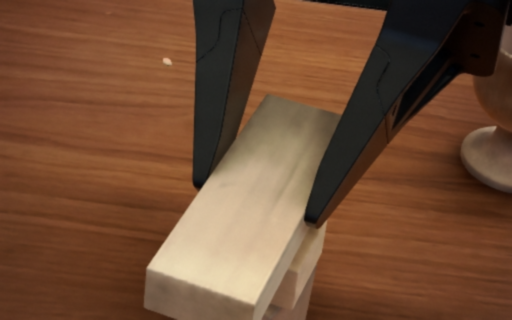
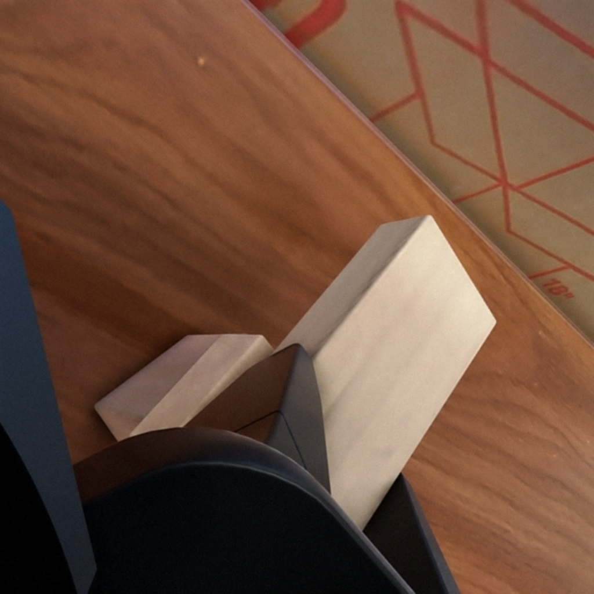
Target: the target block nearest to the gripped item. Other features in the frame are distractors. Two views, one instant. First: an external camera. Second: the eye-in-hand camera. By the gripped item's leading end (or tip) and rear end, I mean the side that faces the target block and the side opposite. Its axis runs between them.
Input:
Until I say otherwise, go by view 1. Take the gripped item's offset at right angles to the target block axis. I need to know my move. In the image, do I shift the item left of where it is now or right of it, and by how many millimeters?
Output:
Right of it, 3.4 mm

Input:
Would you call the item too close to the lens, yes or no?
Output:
Yes

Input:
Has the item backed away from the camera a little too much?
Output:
No

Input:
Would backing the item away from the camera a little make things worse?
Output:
No
